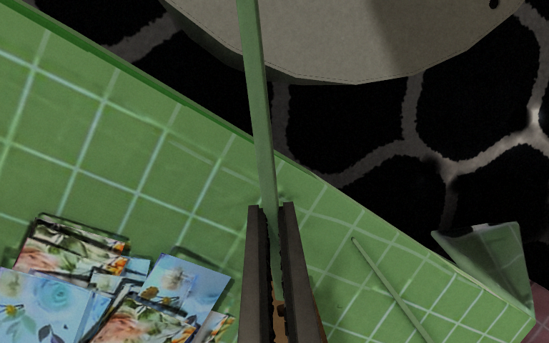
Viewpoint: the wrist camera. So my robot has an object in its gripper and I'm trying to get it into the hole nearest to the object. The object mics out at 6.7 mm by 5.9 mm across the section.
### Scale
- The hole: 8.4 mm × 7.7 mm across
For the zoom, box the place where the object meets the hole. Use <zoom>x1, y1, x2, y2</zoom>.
<zoom>240, 243, 340, 343</zoom>
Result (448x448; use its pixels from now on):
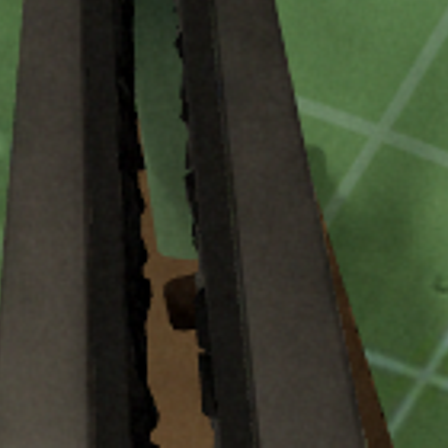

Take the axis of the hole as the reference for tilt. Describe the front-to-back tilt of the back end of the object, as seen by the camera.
Leaning away from the camera

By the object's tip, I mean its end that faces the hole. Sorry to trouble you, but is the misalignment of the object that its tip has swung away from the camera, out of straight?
No

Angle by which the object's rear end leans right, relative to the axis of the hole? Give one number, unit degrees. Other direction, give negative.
-1

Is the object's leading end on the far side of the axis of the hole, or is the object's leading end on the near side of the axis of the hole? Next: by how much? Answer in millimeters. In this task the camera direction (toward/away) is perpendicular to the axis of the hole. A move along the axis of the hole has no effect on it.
Near side, 2.8 mm

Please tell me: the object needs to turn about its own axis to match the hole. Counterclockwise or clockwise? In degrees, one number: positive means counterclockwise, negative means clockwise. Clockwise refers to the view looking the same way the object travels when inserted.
+20

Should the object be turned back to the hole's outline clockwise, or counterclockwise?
counterclockwise

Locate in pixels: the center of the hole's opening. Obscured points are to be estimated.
(193, 301)

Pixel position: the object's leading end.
(184, 238)

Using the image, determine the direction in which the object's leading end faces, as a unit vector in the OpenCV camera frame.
[0.06, 0.71, 0.70]

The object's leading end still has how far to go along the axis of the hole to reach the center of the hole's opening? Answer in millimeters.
31.2 mm

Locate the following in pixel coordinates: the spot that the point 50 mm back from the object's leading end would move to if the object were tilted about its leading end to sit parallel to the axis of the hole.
(167, 49)

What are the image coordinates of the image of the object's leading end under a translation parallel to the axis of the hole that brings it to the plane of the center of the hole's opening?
(191, 321)
